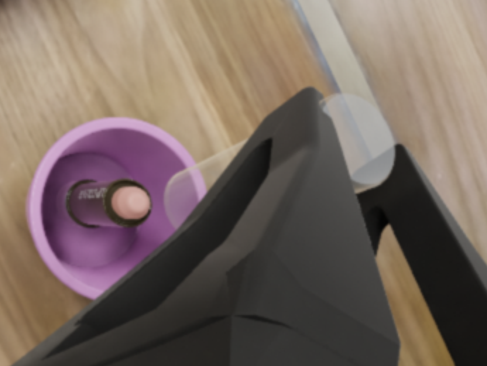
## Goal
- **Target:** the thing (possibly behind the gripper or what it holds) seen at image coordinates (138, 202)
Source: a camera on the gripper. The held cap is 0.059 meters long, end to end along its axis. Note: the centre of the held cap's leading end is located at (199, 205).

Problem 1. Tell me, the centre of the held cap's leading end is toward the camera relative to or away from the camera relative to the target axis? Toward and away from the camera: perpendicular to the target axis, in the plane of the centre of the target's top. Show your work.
Leading end at (199, 205), target at (138, 202)
Gap along the axis ≈ 36.1 mm
Pushed straight on, it lands at (148, 206)
Its miss has a component of 10.5 px away from the camera
Scale that way ≈ 3.19 px/mm
Offset = 10.5 / 3.19 = 3.3 mm
Answer: Away
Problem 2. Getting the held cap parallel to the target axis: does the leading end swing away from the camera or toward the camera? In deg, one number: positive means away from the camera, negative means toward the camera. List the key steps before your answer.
If it were straight, the held cap would be seen about 25° from end-on
It's seen about 33° from end-on
Its back end leans 33 - 25 = 8° away from the camera, so its leading end points toward the camera
Answer: 8
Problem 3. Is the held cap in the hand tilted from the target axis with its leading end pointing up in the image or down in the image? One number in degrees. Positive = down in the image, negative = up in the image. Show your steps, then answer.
Leading end at (199, 205)
50 mm back along its center line: (330, 153)
If it were straight, that would be at (310, 201)
The difference has a component of 46.5 px up in the image
At about 5.14 px/mm, that's 46.5 / 5.14 = 9.0 mm
Its back end leans asin(9.0 / 50) = 10° that way, so its leading end points down in the image
Answer: 10
